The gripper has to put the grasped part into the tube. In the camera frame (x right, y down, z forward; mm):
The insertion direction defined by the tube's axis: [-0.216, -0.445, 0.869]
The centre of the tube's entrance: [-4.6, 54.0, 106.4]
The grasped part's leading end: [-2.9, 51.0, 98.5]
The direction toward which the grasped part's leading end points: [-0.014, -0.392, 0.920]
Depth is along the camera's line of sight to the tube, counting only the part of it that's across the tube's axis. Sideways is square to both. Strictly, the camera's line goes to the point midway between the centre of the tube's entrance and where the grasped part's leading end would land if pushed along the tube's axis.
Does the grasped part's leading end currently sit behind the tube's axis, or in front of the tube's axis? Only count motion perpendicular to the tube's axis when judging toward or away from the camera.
In front
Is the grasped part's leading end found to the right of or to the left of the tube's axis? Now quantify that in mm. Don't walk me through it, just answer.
Right, 1.1 mm
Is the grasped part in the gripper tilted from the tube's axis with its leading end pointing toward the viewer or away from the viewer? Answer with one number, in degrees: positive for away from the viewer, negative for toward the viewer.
5
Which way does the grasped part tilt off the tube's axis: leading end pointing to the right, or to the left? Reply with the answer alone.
Right
